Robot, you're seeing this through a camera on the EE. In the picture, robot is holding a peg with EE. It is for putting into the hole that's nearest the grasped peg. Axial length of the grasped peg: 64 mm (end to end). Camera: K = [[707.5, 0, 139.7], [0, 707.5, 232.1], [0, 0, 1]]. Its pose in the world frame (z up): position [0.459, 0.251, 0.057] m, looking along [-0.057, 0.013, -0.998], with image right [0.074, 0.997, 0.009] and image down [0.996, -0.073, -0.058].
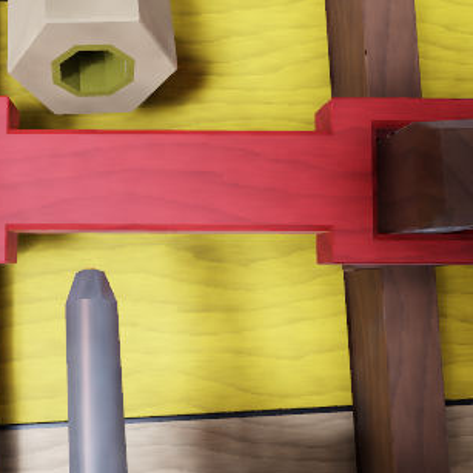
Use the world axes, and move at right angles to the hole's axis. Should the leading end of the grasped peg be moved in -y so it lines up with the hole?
no
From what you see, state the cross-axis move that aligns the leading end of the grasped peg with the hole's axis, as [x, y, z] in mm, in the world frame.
[1.1, 1.8, -2.9]
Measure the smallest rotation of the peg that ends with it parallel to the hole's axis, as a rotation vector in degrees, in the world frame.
[0, 0, 0]
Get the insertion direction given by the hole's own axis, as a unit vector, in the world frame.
[-0.93, 0.00, -0.36]
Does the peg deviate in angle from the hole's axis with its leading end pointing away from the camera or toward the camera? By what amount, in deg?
toward, 0.2°
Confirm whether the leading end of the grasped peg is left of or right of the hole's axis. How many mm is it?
left, 2 mm
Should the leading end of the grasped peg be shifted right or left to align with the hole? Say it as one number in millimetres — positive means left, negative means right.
-2
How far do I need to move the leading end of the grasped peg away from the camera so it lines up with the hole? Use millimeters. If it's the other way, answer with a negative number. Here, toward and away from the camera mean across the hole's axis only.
+3
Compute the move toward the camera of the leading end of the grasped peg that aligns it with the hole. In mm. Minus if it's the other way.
-3
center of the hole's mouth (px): (93, 71)
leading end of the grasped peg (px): (89, 272)
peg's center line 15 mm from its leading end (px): (94, 381)
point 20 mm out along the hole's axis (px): (99, 179)
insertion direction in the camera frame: [-0.07, -0.91, 0.42]
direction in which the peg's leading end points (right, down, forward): [-0.07, -0.91, 0.41]
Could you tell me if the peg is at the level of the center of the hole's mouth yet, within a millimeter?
no
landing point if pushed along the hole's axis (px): (80, 60)
